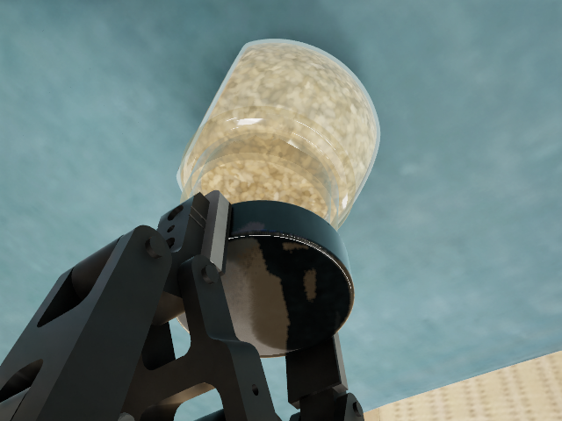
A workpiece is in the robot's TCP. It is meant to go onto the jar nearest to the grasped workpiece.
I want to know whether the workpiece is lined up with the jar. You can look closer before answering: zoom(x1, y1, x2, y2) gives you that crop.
zoom(120, 30, 440, 350)
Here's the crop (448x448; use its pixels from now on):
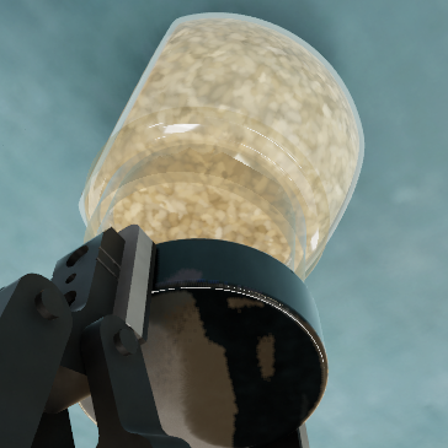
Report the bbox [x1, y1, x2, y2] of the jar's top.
[84, 173, 303, 347]
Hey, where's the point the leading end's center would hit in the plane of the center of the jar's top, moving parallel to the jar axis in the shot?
x=204, y=314
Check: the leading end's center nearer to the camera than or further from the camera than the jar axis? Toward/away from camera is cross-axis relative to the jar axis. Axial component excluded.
further
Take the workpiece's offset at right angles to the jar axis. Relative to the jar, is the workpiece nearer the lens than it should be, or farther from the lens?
Farther
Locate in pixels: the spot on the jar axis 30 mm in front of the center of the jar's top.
x=172, y=349
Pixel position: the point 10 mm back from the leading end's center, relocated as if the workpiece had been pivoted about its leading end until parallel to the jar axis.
x=194, y=359
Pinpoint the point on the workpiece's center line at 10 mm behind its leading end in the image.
x=199, y=359
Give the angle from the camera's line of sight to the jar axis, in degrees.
40
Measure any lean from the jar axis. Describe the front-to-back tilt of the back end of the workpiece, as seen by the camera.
Leaning toward the camera
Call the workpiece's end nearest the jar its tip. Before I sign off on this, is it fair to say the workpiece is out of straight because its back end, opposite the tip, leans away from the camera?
No
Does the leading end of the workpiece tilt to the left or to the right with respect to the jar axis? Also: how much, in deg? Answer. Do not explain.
7° left
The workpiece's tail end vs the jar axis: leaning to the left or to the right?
right
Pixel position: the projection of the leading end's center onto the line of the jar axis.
x=188, y=287
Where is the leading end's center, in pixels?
x=200, y=332
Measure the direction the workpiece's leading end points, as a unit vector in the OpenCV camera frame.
[-0.01, -0.60, 0.80]
